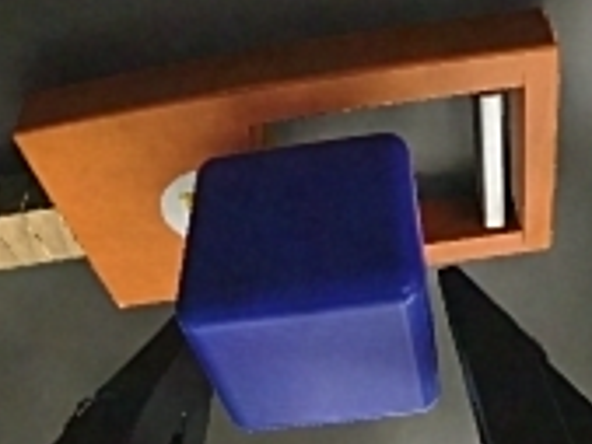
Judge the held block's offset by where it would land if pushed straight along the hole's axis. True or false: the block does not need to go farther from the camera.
False

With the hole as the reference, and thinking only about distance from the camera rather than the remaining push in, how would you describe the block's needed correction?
Further from the camera

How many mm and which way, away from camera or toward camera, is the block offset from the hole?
3.2 mm toward the camera.

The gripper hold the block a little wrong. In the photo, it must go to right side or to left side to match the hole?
Right side

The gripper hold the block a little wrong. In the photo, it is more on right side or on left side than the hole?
Left side

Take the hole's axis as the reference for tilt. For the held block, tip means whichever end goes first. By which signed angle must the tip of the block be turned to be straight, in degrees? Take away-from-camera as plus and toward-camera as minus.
-4°

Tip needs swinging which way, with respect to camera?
Toward the camera.
